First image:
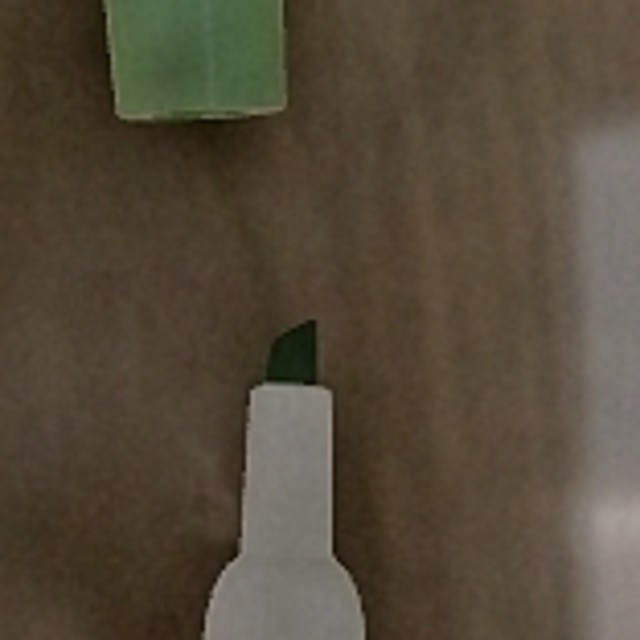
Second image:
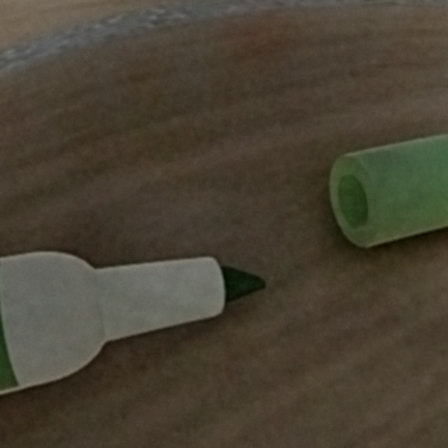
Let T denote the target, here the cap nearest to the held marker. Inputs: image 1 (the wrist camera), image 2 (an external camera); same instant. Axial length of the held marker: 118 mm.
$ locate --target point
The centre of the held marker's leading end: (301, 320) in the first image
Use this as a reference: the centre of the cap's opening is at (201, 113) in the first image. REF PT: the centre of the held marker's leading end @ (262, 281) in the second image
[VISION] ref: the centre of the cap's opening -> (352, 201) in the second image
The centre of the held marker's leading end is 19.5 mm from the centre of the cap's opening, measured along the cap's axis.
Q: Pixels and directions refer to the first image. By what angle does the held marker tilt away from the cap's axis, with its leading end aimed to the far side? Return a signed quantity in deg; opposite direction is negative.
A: 10
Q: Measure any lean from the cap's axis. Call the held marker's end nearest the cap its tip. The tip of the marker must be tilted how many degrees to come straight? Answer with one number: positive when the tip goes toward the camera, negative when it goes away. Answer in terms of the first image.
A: +10°
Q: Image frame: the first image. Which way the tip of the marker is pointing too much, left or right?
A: It points too much to the right.
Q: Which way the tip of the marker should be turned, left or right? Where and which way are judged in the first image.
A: It should be turned to the left.
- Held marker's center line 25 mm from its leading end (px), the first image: (294, 575)
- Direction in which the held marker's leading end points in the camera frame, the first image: [0.03, -1.00, -0.10]
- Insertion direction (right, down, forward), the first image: [-0.05, -0.96, -0.28]
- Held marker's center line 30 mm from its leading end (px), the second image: (48, 318)
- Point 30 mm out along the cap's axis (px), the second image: (172, 254)
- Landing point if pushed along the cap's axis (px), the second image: (376, 244)
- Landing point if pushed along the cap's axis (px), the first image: (291, 110)
